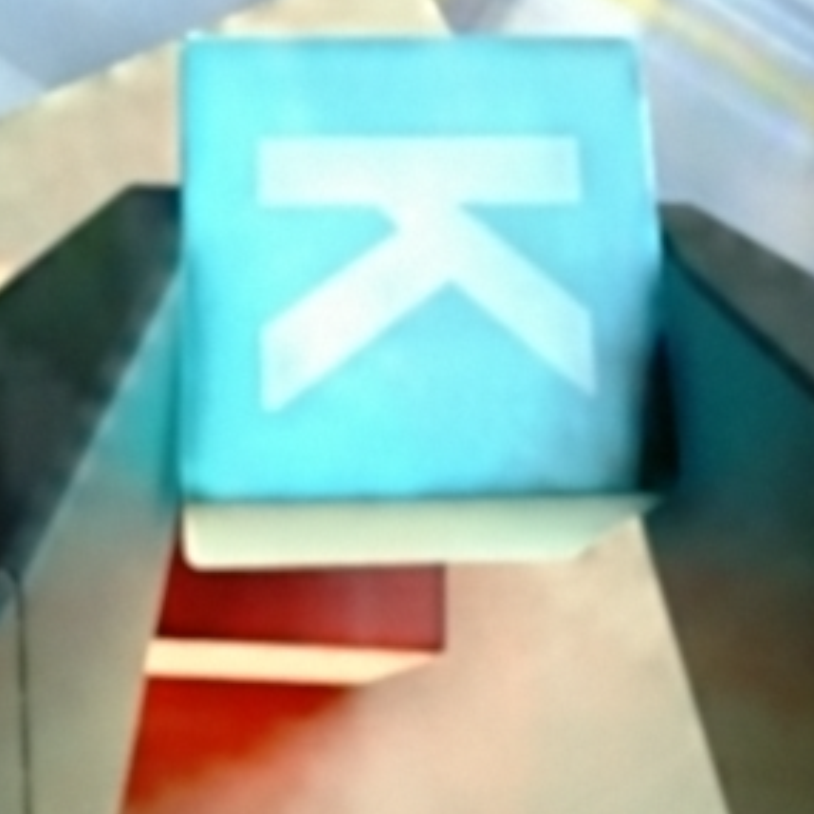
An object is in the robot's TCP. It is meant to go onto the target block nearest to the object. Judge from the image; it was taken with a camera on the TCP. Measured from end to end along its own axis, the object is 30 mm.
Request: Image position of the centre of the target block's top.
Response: (293, 482)

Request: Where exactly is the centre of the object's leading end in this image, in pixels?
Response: (375, 371)

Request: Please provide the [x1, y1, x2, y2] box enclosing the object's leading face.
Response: [185, 190, 576, 568]

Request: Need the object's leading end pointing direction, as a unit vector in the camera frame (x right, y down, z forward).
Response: [-0.06, 0.31, 0.95]

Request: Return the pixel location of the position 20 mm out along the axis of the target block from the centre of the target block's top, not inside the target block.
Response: (343, 434)

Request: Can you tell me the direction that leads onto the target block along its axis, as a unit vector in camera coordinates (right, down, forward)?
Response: [-0.21, 0.32, 0.92]

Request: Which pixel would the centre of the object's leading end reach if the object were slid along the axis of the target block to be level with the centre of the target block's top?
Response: (302, 445)

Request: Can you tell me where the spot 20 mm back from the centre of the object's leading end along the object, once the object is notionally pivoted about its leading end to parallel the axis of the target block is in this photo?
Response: (450, 295)

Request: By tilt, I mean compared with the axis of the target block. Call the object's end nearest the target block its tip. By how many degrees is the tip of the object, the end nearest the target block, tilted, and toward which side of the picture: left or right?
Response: 9° to the right

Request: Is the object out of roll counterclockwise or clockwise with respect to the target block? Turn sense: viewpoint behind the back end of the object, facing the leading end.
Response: counterclockwise

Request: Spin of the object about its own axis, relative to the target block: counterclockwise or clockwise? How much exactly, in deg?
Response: 3° counterclockwise

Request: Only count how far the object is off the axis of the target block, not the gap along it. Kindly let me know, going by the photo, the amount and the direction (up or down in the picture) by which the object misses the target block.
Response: Up, 3.4 mm

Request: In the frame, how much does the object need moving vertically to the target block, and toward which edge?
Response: 3.4 mm, toward the bottom edge
